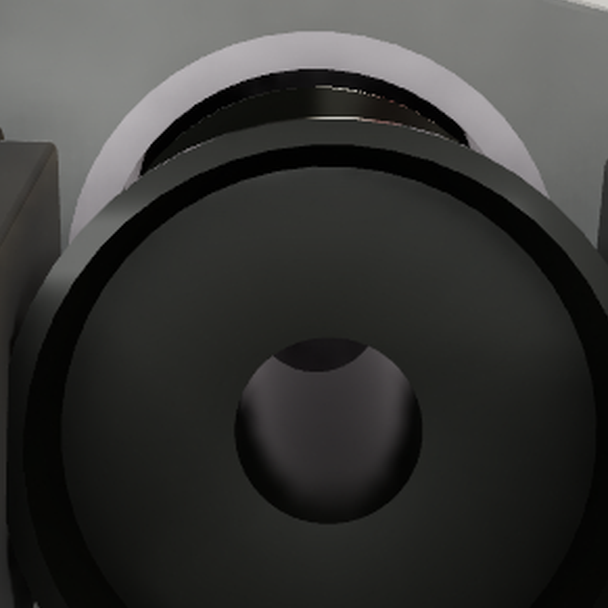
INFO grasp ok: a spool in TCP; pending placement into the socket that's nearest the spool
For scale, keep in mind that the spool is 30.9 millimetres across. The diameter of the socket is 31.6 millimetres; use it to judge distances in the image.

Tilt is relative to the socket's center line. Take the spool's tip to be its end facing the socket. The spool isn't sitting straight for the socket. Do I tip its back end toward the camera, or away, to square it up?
Away
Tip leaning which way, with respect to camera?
Away from the camera.
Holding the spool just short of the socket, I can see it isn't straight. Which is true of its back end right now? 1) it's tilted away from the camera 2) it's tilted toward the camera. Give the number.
2
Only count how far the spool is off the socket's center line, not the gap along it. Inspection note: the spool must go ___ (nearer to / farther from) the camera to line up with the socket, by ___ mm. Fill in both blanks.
Nearer to, 0.8 mm
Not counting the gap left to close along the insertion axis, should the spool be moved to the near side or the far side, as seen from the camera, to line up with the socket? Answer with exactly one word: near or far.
near
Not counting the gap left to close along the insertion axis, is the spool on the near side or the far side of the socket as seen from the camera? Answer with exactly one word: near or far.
far
